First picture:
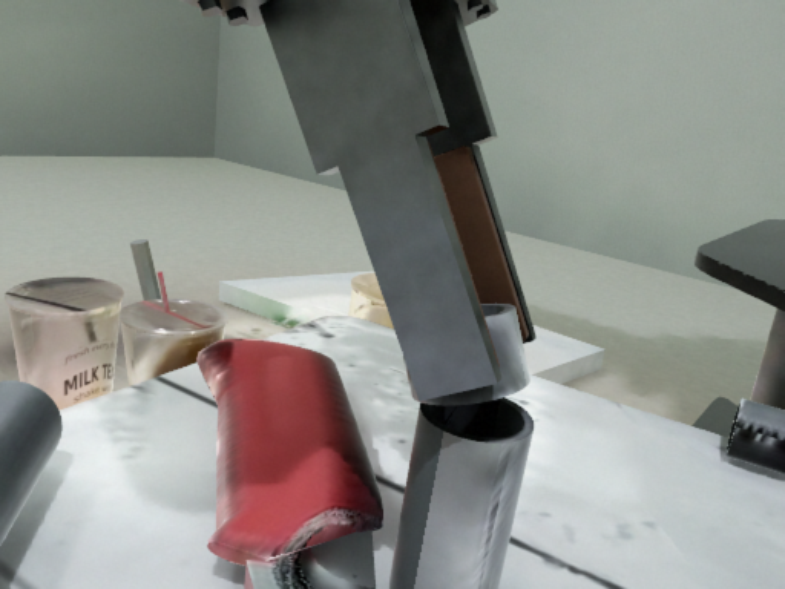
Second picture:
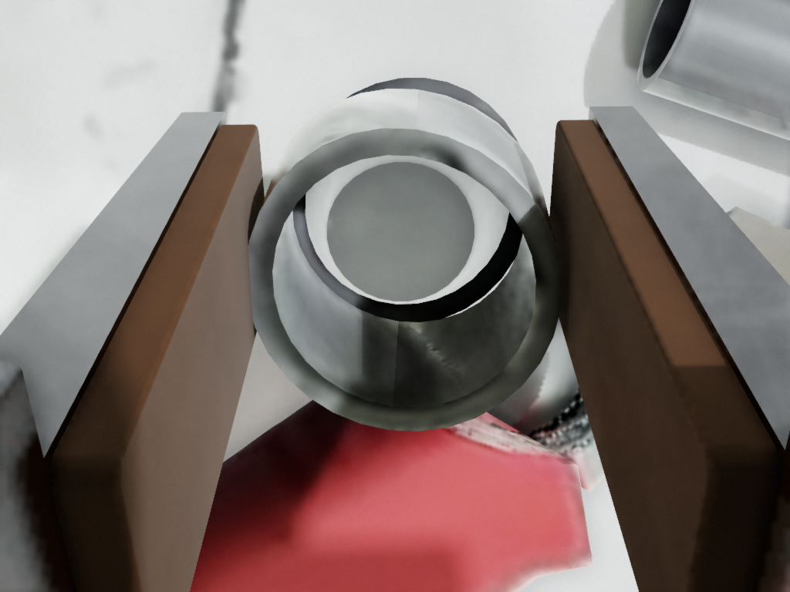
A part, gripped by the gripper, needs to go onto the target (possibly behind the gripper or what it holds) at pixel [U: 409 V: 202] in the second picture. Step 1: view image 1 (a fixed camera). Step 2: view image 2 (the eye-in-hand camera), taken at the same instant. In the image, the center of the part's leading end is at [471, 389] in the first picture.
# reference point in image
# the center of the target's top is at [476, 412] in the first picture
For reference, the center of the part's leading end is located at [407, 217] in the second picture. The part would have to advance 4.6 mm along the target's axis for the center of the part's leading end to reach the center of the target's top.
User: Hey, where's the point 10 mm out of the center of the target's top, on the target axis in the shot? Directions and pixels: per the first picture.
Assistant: [483, 370]
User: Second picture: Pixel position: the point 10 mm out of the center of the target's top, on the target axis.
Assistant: [416, 192]
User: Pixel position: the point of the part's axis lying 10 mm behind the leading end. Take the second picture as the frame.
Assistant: [406, 250]
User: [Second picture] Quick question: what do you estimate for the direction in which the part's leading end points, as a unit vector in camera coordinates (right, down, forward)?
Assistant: [0.02, -0.36, 0.93]
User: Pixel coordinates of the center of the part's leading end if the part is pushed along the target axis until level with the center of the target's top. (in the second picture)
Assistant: [404, 221]
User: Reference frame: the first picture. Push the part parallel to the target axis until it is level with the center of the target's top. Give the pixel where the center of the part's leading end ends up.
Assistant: [468, 409]
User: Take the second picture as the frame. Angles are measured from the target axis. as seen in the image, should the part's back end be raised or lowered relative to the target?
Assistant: it should be raised.
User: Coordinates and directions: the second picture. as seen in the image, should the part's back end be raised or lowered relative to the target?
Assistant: it should be raised.
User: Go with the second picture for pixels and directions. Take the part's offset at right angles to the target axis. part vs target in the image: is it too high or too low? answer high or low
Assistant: low
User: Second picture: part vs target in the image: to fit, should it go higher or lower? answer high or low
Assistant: high
